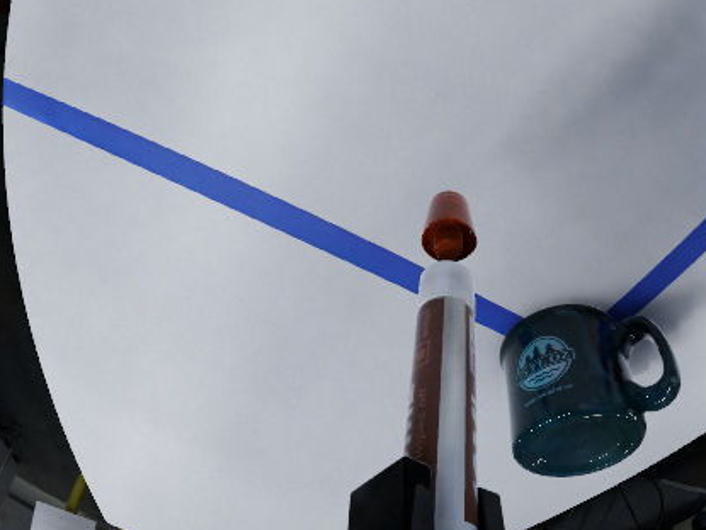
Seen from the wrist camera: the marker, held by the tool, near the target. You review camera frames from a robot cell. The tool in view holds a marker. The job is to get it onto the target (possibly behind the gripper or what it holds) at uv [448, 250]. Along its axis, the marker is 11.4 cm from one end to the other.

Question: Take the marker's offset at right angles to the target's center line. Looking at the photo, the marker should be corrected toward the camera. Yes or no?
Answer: Yes

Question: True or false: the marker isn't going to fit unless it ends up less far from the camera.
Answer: True

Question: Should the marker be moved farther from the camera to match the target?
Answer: No
